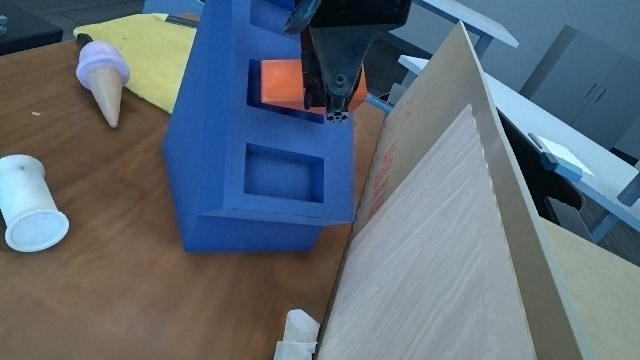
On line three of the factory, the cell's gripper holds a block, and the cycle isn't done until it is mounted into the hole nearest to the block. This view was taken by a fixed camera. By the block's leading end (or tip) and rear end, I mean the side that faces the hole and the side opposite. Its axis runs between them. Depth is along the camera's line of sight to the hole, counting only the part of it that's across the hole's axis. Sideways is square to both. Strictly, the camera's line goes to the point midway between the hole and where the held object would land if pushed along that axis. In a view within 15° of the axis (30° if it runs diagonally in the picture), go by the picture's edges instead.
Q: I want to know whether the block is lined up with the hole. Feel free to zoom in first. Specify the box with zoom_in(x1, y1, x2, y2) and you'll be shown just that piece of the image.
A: zoom_in(190, 0, 380, 190)
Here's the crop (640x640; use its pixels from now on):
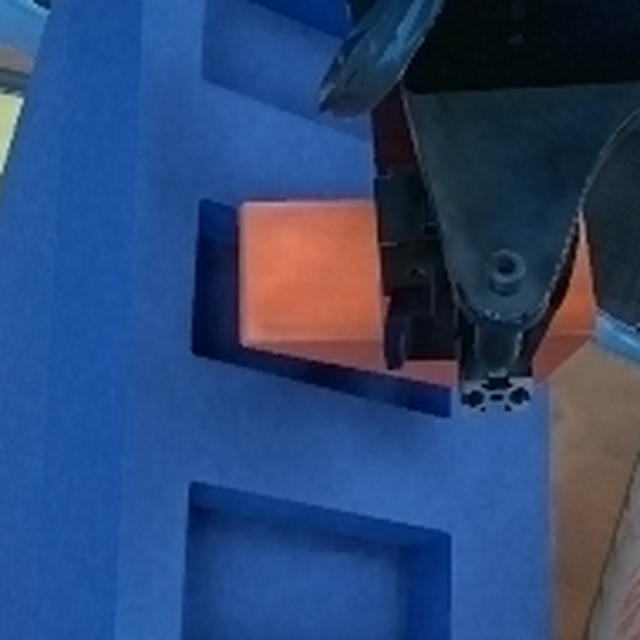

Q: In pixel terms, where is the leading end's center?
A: [382, 308]

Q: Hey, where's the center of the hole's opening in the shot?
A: [329, 313]

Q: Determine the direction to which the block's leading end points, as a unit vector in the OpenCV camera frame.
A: [-0.47, 0.36, 0.80]

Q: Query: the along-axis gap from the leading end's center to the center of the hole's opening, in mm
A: 15.0 mm

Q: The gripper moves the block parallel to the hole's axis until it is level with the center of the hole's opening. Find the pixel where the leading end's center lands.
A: [337, 332]
